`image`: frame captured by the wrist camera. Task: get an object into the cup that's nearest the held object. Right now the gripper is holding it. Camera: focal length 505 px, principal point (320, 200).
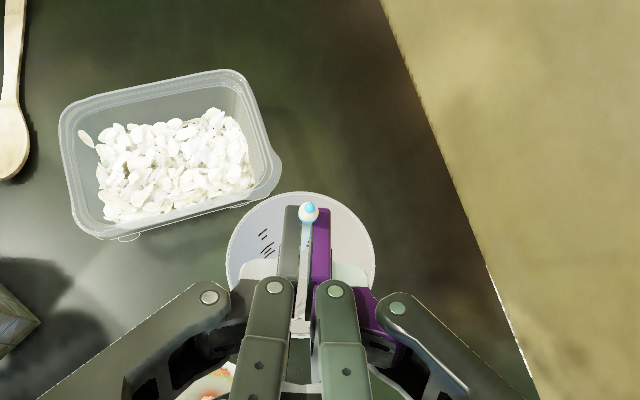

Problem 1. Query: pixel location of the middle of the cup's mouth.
(301, 260)
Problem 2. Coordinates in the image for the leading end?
(300, 246)
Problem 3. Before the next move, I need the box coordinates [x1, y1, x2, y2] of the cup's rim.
[229, 194, 372, 334]
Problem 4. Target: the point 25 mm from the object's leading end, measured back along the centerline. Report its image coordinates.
(301, 243)
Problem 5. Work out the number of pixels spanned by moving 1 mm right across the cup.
1.5
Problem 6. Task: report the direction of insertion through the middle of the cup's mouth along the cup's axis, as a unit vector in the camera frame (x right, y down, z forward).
[-0.07, 0.36, 0.93]
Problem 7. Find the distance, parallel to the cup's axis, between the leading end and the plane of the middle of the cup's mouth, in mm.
Hard to tell from nearly end-on: about 0 to 10 mm. A side view would help.
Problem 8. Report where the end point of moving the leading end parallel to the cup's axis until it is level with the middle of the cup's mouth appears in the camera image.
(300, 246)
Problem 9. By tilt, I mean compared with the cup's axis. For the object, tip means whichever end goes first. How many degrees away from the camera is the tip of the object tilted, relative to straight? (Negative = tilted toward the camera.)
12°
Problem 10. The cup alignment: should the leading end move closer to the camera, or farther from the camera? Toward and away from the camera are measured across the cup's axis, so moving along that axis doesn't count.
Closer
